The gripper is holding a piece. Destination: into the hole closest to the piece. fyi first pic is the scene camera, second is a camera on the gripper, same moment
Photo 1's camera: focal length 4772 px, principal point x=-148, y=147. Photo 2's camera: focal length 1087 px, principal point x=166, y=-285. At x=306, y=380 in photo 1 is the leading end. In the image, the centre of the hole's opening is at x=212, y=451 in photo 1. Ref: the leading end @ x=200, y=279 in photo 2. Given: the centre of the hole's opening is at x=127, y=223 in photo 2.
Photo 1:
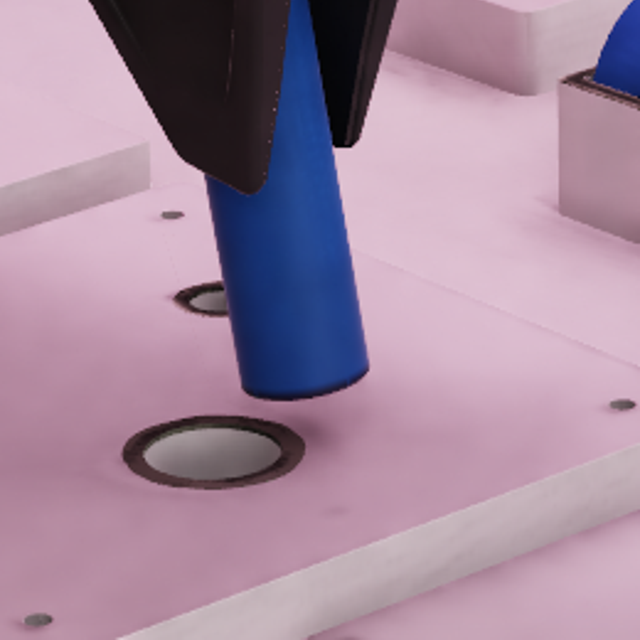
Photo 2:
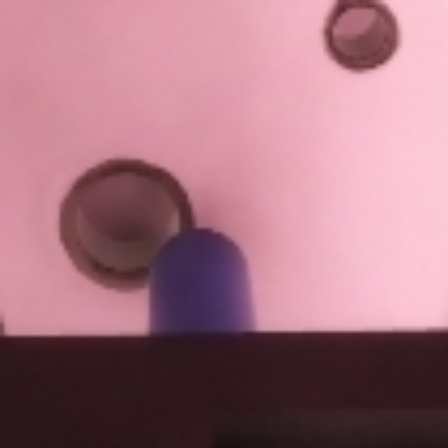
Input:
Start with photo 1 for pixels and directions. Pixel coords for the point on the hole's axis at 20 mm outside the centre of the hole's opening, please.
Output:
x=206, y=299
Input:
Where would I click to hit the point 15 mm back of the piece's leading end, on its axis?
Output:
x=286, y=264
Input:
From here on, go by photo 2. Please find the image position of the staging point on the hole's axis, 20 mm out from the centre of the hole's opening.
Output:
x=123, y=299
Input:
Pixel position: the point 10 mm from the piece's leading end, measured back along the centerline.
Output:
x=201, y=309
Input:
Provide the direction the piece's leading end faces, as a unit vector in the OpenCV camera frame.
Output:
[0.01, 0.07, 1.00]
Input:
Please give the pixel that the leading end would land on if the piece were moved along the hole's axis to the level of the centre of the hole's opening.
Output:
x=198, y=254
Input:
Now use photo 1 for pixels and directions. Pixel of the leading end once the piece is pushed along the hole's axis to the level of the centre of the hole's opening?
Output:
x=308, y=430
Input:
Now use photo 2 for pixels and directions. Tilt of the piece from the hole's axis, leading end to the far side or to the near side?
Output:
Far side
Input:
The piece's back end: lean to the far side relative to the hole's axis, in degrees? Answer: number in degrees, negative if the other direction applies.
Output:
-9
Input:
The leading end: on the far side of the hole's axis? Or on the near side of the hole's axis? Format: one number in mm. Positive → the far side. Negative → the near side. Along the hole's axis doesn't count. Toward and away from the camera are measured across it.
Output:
5.4
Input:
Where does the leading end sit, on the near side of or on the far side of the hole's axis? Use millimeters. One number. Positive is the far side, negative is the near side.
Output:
5.4
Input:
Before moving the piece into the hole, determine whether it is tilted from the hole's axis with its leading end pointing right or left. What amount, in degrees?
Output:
1 degree right
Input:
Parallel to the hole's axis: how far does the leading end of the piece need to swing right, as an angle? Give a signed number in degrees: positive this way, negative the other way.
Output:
-1
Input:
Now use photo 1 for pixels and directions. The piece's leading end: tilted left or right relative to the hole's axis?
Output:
Right
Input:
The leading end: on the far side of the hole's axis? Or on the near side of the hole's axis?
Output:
Far side
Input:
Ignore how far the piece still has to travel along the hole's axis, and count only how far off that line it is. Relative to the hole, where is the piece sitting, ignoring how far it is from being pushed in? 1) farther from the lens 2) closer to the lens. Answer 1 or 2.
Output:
1
